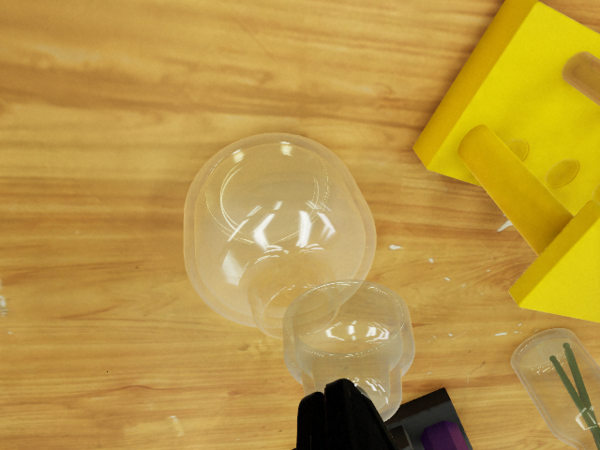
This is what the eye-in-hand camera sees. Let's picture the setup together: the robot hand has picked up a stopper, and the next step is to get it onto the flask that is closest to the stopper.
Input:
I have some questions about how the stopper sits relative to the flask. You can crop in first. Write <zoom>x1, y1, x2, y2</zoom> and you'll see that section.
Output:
<zoom>210, 150, 460, 400</zoom>
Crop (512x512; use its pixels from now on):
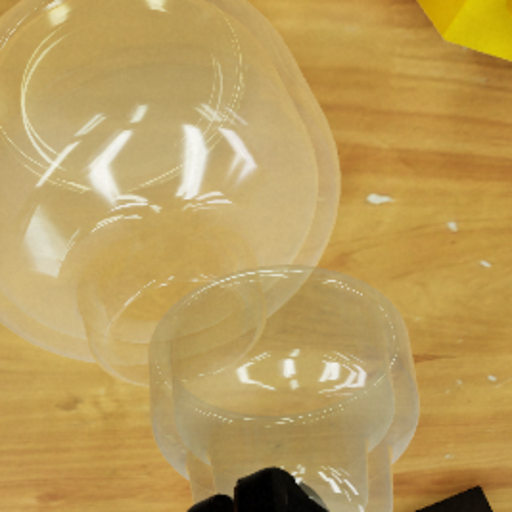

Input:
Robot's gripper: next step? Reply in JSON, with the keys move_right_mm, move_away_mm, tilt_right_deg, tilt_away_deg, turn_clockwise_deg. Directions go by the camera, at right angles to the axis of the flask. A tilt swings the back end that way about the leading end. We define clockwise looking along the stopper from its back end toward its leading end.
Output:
{"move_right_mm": -14.0, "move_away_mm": 9.2, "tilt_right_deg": 11, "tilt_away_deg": 1, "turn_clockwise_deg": 0}
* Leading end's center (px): [277, 349]
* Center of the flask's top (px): [181, 335]
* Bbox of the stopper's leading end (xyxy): [148, 260, 407, 424]
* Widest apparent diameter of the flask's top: 176 px
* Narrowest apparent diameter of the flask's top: 113 px
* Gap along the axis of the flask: 15.4 mm
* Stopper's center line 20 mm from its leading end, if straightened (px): [316, 461]
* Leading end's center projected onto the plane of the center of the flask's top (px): [252, 275]
